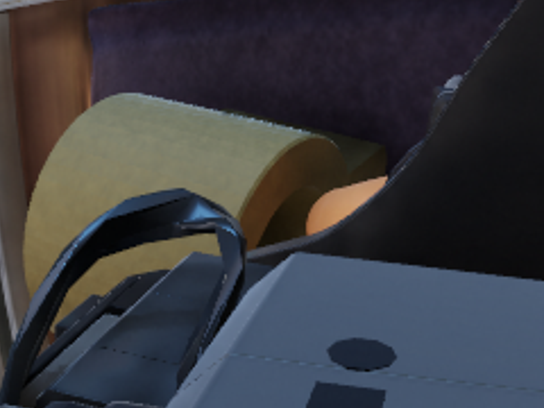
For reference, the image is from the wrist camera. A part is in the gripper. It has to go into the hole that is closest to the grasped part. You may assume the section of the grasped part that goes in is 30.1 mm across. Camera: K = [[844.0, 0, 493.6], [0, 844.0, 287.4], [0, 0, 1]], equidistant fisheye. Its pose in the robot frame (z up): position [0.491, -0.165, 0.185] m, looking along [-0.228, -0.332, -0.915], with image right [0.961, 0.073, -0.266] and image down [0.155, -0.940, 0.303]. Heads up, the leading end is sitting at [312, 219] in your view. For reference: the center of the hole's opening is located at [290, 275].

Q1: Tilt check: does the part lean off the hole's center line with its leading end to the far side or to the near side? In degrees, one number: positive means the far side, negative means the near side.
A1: 6
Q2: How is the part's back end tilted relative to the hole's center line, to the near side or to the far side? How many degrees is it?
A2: near side, 6°
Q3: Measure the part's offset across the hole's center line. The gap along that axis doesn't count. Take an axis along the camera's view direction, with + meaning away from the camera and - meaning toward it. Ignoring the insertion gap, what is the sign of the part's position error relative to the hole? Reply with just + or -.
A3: -
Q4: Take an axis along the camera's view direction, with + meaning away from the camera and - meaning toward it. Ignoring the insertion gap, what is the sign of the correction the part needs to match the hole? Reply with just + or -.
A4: +
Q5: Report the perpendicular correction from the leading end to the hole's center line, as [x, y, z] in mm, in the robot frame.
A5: [-1.7, -13.4, -3.1]
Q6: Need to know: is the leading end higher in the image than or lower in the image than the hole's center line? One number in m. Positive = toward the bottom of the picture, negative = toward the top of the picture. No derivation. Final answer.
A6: -0.0113
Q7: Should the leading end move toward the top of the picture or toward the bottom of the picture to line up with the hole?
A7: down
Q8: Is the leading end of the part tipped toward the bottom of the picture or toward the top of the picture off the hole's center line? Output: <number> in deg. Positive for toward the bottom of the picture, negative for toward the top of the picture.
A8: 1
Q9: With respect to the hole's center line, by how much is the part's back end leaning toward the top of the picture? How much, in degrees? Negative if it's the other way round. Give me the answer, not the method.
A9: 1
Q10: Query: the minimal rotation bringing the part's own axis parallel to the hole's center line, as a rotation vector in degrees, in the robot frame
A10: [1, 5, -4]
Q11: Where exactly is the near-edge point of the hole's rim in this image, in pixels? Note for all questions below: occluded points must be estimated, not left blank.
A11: [249, 266]
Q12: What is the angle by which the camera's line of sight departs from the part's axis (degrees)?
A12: 60°
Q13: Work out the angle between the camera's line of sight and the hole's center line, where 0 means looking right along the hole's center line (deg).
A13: 66°
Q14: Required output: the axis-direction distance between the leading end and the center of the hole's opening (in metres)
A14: 0.0048 m
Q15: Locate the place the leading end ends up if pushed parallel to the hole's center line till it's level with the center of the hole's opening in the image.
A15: [290, 213]
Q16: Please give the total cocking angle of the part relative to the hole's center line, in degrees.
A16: 6°
